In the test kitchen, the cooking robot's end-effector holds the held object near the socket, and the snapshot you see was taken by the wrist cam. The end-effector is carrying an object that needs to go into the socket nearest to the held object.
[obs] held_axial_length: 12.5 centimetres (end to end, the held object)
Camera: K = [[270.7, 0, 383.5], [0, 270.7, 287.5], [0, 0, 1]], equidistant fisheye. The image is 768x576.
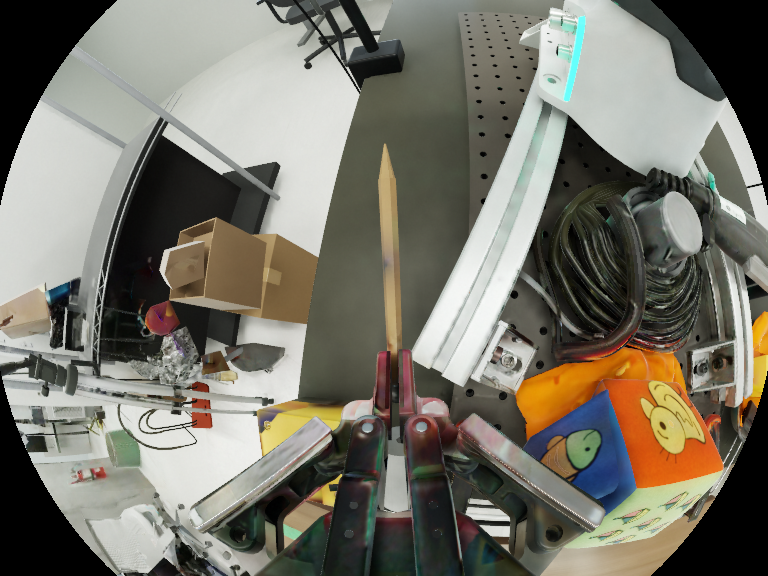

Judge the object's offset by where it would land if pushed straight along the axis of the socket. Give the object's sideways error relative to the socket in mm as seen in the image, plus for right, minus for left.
-3.1 mm
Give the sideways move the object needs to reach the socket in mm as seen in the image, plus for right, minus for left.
+3.1 mm
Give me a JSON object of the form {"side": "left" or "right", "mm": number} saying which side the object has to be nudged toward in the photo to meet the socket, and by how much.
{"side": "right", "mm": 3.1}
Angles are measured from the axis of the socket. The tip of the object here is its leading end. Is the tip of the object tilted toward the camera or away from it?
away
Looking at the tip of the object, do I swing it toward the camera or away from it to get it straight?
Toward
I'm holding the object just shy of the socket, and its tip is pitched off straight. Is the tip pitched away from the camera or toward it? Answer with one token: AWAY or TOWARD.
AWAY
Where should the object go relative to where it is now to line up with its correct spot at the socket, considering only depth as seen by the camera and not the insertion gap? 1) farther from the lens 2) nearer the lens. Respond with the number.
1
